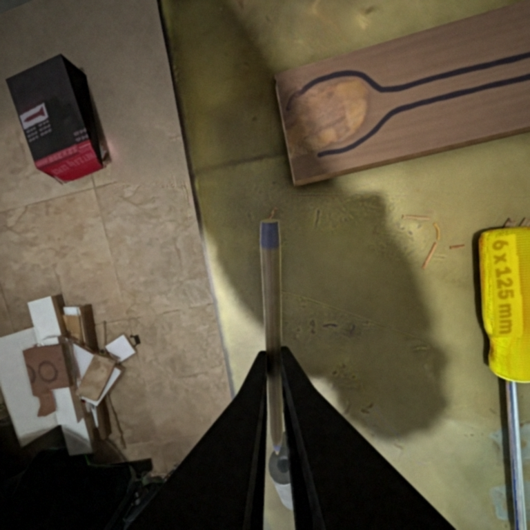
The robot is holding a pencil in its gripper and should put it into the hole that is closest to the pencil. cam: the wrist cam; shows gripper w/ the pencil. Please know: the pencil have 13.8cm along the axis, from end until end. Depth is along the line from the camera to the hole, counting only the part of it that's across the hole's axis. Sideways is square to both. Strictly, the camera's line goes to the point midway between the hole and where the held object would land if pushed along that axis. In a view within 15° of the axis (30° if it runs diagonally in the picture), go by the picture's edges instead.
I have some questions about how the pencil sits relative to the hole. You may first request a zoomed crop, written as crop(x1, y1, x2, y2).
crop(230, 400, 330, 500)
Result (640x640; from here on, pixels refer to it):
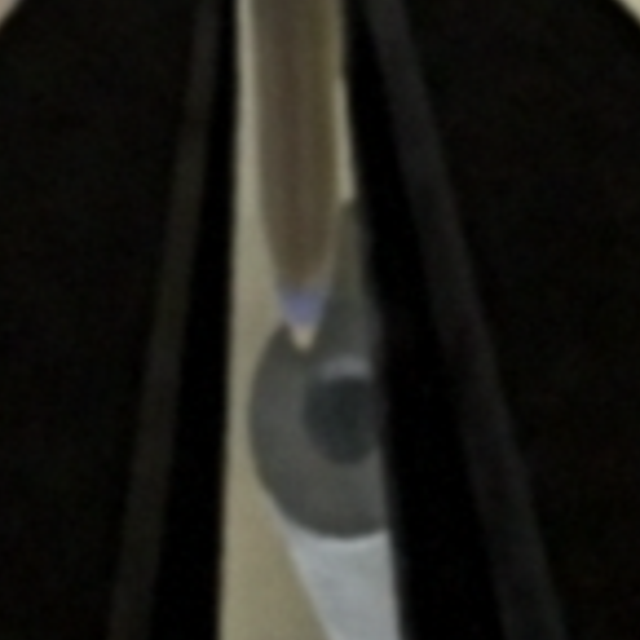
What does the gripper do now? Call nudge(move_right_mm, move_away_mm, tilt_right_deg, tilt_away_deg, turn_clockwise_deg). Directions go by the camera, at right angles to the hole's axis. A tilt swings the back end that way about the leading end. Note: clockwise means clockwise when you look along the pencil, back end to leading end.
nudge(1.3, -4.8, -10, 0, 0)
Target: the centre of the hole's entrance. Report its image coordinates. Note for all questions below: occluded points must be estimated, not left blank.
(345, 409)
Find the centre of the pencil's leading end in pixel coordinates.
(303, 337)
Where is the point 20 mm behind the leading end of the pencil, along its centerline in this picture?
(298, 206)
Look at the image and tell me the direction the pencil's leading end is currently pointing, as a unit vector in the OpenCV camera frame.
[0.04, 0.91, 0.41]
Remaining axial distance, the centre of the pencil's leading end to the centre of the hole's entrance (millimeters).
4.2 mm
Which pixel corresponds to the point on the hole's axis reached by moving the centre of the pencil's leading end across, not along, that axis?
(337, 387)
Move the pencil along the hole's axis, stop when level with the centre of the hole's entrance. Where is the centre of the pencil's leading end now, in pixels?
(311, 359)
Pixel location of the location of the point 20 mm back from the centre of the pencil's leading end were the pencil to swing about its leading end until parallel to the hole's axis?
(261, 223)
